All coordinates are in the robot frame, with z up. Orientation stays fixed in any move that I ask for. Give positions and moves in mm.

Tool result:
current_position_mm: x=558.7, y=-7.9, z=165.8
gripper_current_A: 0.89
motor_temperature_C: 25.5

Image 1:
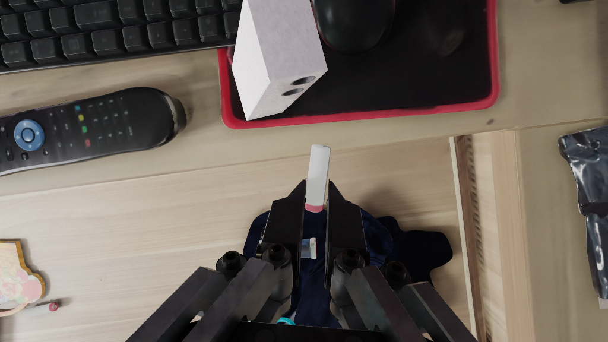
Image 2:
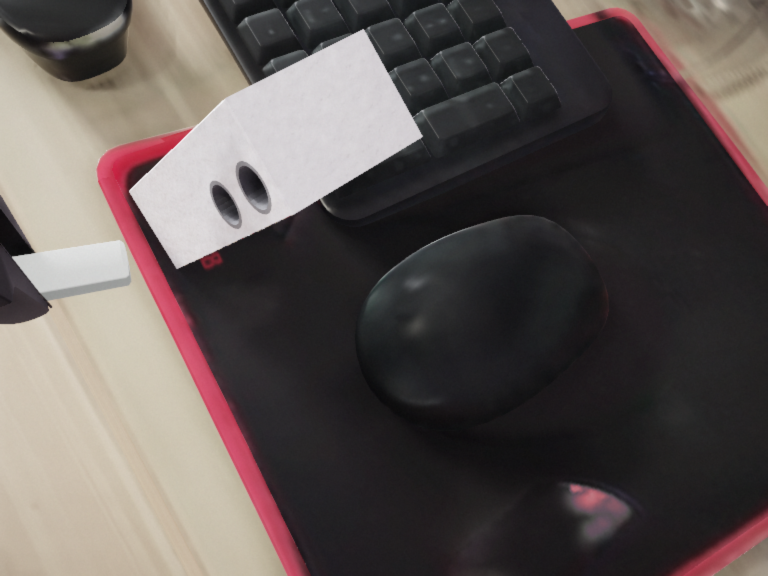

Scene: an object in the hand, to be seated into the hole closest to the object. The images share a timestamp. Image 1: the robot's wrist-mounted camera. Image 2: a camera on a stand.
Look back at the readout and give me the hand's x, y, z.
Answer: x=558.7, y=-7.9, z=165.8
